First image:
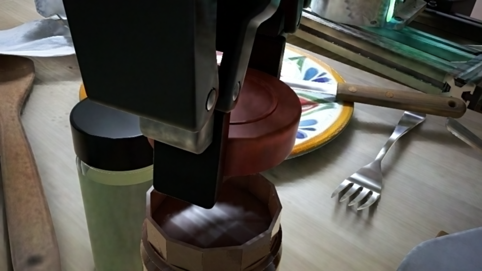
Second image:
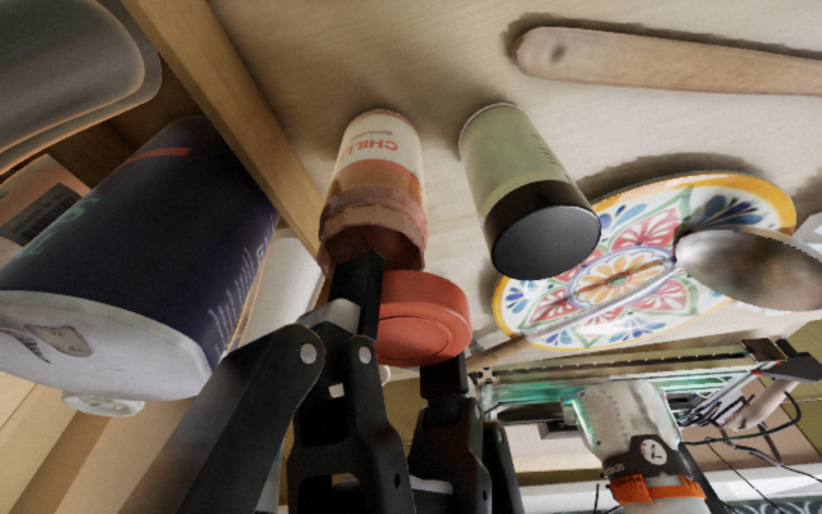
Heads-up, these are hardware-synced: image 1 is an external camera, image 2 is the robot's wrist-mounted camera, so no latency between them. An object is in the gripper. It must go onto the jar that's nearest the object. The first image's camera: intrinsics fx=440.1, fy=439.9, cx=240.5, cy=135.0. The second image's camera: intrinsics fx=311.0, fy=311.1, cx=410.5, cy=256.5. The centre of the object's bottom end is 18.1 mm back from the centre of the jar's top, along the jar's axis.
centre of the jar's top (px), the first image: (213, 200)
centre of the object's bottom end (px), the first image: (221, 129)
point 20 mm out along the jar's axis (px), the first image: (215, 155)
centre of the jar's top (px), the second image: (371, 262)
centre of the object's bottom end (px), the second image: (405, 310)
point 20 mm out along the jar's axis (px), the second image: (368, 298)
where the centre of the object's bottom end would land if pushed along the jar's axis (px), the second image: (405, 278)
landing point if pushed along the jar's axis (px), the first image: (219, 168)
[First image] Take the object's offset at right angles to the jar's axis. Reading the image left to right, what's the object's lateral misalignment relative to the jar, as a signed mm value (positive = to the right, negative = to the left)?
+1.9 mm
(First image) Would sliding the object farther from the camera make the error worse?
Yes
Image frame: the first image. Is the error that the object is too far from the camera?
Yes
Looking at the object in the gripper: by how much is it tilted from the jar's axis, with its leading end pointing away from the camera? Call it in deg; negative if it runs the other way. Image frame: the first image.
1
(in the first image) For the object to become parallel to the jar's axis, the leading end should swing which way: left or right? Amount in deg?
right, 2°
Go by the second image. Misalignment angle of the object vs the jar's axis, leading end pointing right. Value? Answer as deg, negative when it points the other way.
2
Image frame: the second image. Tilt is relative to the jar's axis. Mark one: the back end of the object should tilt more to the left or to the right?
right
